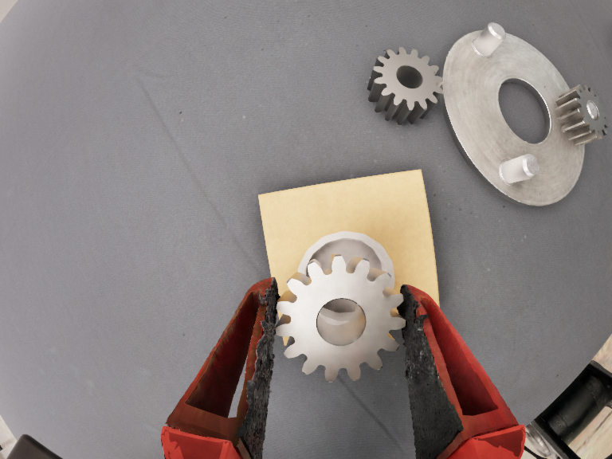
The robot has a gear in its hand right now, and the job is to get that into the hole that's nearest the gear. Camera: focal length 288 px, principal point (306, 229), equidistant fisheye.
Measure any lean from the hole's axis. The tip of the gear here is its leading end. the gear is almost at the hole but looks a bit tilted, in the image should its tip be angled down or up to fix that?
its tip should be angled up.
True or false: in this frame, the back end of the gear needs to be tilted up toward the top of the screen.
False
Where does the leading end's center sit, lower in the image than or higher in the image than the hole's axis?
Lower
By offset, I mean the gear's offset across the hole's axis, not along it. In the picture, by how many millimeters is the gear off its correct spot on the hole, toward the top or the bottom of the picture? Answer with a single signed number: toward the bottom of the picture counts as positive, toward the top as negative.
+4 mm
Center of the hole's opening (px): (346, 280)
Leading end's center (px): (336, 306)
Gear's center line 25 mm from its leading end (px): (341, 322)
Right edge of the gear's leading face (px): (389, 305)
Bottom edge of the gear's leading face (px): (335, 356)
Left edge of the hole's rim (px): (303, 280)
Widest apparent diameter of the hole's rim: 85 px
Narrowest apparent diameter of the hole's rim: 82 px
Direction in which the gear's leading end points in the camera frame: [0.05, 0.07, 1.00]
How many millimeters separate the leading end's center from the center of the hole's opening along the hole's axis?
Unclear from nearly end-on: probably 33 to 49 mm. A side view would settle it.
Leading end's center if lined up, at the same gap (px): (352, 297)
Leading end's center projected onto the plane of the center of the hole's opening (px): (334, 287)
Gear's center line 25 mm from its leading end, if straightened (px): (339, 328)
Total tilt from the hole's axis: 5°
